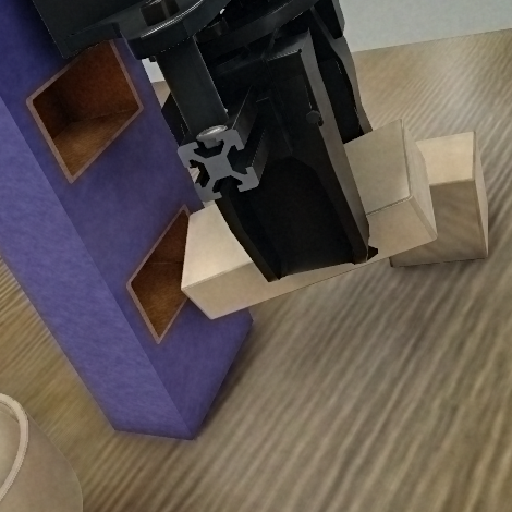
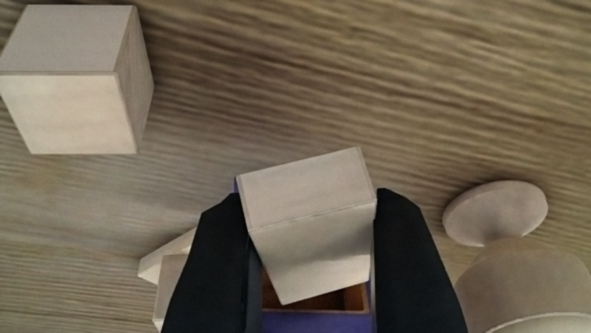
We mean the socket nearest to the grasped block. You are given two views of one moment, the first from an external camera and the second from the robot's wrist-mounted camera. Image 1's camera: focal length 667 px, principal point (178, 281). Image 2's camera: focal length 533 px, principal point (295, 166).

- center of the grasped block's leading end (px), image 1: (199, 266)
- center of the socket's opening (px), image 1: (172, 271)
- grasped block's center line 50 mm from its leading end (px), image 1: (375, 194)
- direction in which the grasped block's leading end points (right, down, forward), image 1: [-0.80, 0.32, 0.50]
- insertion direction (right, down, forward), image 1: [-0.83, 0.02, 0.56]
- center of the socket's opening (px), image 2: (310, 281)
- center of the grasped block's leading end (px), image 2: (319, 272)
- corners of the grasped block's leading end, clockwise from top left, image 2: (270, 263), (355, 239), (369, 282), (280, 306)
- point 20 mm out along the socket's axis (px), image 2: (320, 249)
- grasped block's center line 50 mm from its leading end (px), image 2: (308, 206)
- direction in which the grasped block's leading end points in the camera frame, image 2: [0.09, 0.48, 0.87]
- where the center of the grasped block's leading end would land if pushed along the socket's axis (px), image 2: (313, 288)
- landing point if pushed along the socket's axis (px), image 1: (167, 267)
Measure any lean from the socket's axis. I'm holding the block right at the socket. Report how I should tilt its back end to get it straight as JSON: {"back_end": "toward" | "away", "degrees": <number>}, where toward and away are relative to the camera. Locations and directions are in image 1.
{"back_end": "toward", "degrees": 3}
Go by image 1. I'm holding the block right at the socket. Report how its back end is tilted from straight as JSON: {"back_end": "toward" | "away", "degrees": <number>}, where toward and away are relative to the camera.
{"back_end": "away", "degrees": 3}
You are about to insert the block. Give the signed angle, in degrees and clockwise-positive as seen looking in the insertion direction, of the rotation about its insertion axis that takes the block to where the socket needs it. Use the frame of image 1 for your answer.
+12°
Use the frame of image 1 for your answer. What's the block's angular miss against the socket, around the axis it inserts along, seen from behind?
12 degrees counterclockwise
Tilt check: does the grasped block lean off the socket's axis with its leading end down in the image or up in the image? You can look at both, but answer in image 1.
down
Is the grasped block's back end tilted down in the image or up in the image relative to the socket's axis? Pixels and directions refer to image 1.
up
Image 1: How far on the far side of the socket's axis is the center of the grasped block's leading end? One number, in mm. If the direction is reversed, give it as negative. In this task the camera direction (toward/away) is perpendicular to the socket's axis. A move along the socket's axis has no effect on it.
-2.1
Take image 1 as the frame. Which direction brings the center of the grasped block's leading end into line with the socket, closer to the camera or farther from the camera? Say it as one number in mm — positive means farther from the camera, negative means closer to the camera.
+2.1
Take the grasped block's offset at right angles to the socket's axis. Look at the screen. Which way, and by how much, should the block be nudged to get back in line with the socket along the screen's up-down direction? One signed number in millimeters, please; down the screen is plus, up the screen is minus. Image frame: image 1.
+1.2 mm
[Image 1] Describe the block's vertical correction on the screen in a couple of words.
Move it down
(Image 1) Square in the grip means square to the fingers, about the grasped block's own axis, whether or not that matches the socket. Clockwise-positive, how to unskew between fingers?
+14°
